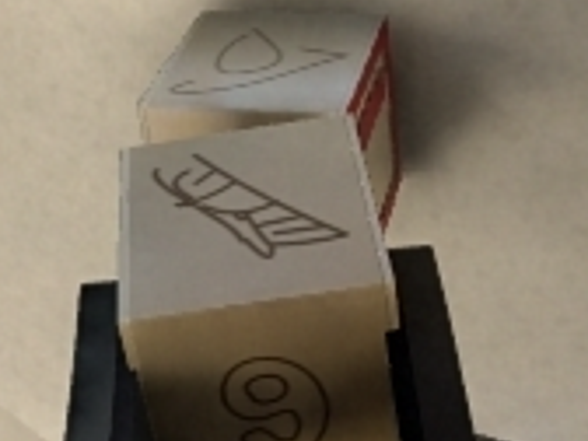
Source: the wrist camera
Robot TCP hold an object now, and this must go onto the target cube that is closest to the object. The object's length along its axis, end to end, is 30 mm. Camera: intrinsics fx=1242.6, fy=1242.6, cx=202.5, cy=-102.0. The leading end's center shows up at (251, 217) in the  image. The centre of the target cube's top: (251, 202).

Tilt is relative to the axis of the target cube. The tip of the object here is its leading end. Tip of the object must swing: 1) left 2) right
2
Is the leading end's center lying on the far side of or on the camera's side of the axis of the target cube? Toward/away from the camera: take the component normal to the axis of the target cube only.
camera's side
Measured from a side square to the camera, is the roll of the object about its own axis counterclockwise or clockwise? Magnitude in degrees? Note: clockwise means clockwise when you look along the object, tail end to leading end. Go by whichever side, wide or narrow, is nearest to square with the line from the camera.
counterclockwise, 2°
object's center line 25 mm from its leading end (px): (269, 366)
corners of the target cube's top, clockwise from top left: (136, 103), (346, 114), (365, 300), (166, 280)
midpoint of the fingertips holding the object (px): (268, 313)
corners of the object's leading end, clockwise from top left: (120, 145), (351, 110), (372, 283), (159, 315)
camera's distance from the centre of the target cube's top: 17.8 cm
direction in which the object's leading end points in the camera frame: [-0.05, -0.45, 0.89]
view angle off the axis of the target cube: 39°
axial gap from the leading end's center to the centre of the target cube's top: 8 mm
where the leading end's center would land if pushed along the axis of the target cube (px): (267, 183)
